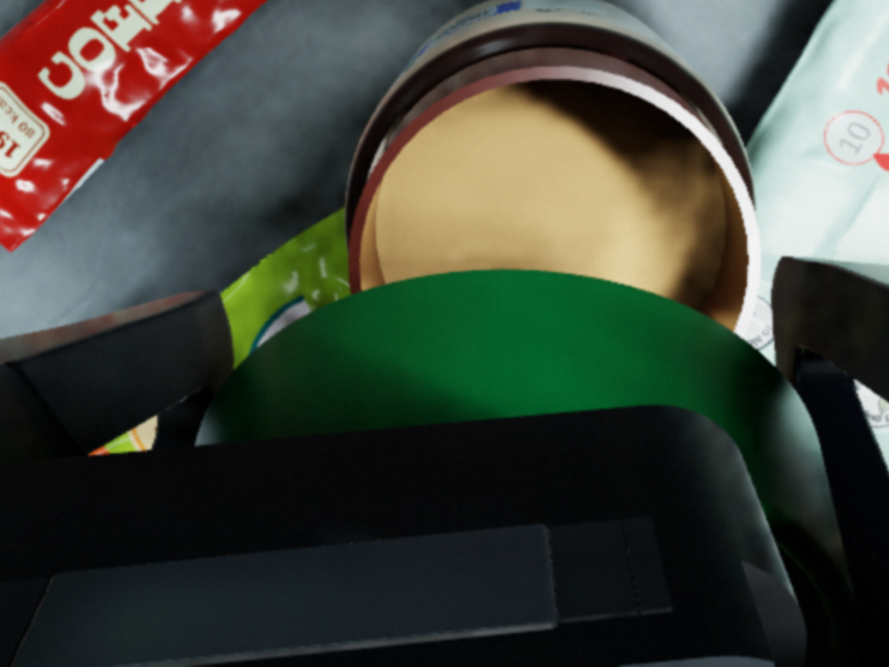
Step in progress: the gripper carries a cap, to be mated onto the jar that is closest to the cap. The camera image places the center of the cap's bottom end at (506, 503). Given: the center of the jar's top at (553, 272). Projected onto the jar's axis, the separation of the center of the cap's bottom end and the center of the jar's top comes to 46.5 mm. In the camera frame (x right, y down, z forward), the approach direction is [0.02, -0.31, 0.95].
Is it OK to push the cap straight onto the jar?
Not yet. Tilt the cap's back end 22° closer to the camera, pivoting on its leading end. Move the cap 6.6 mm right and 10.5 mm closer to the camera. Then push it straight on.
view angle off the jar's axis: 19°
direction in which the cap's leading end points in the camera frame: [0.02, -0.64, 0.77]
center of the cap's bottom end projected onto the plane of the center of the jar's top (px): (509, 342)
